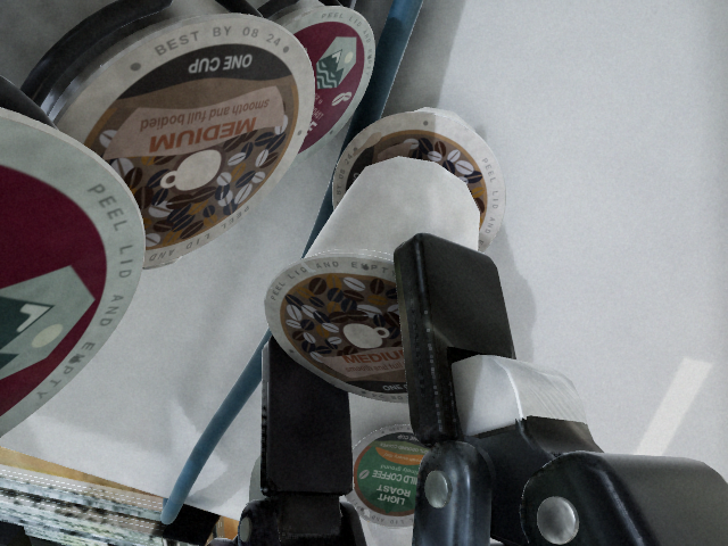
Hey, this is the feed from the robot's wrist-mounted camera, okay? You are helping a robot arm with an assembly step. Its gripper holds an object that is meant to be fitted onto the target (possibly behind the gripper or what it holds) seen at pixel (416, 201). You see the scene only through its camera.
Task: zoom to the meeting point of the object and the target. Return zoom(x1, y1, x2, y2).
zoom(250, 30, 640, 420)
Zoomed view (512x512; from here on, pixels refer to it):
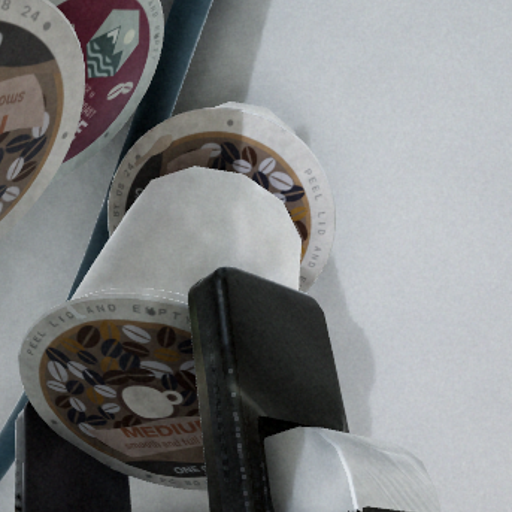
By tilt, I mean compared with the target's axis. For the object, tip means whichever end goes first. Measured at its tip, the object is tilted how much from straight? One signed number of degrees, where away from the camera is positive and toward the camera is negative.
-19°
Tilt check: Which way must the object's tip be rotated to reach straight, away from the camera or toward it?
The tip must be rotated 19° away from the camera.
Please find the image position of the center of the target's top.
(217, 226)
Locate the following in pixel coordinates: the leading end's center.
(212, 239)
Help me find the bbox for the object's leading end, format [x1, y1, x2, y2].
[129, 165, 299, 303]
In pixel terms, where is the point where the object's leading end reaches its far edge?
(193, 297)
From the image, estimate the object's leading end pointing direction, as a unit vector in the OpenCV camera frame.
[0.26, -0.70, 0.67]
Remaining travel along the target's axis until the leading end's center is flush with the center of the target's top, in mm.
8.5 mm
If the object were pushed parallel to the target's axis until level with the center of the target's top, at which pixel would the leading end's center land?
(217, 226)
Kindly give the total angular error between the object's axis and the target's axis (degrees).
19
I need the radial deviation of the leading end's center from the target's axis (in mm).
0.1
